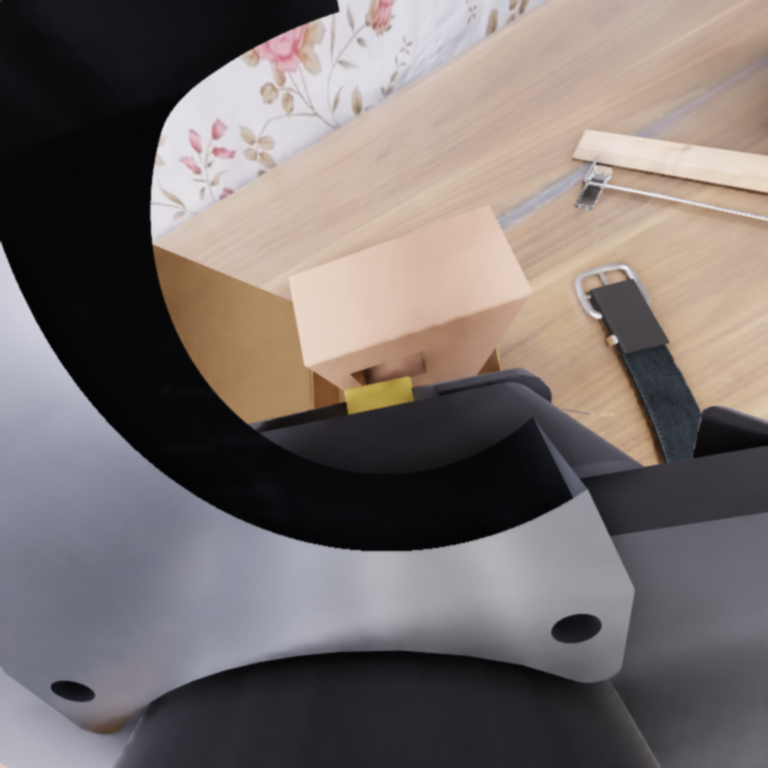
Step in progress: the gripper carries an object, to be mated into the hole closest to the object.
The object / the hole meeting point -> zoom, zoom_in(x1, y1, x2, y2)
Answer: zoom_in(280, 320, 450, 490)
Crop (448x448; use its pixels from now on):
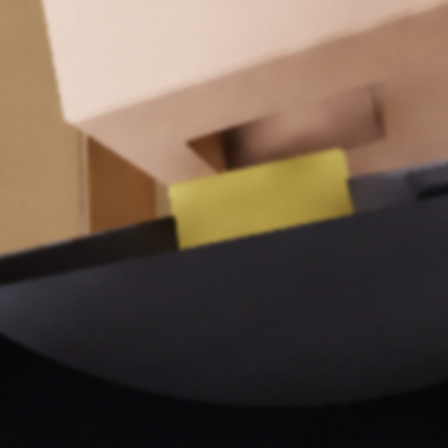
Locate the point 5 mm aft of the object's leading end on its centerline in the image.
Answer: (270, 207)
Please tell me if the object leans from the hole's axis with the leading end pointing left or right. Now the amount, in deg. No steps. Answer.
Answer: right, 4.2 degrees
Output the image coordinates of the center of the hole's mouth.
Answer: (296, 140)
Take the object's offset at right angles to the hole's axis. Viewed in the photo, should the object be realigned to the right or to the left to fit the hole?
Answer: Right
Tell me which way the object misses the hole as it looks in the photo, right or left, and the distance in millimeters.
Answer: Left, 7.4 millimeters
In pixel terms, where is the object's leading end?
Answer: (265, 180)
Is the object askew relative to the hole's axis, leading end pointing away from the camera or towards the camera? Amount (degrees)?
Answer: towards, 3.8 degrees
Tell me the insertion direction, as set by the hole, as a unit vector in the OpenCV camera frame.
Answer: [-0.25, -0.93, 0.27]
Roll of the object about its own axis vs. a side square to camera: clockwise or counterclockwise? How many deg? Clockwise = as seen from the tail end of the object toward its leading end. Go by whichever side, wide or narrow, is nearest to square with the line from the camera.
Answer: counterclockwise, 5.3 degrees
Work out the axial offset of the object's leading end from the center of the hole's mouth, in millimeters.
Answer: 4.5 mm
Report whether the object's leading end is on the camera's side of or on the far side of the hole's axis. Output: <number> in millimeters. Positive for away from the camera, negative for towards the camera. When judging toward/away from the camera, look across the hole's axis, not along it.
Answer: 4.4
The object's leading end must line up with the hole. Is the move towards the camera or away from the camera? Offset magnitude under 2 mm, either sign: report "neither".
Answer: towards
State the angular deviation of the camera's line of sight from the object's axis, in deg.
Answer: 78.8 degrees
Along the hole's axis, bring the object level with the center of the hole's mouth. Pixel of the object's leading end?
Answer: (259, 158)
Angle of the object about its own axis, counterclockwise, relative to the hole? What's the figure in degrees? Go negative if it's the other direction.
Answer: -2.6
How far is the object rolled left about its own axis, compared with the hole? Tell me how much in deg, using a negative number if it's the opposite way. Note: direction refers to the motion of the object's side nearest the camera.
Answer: -2.6
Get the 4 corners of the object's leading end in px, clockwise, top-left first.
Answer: (166, 183), (342, 145), (344, 178), (205, 207)
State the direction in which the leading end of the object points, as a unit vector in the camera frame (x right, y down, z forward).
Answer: [-0.19, -0.96, 0.21]
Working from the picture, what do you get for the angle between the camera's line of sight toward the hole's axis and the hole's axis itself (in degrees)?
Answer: 72.2 degrees
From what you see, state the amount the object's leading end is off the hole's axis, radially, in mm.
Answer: 8.6 mm
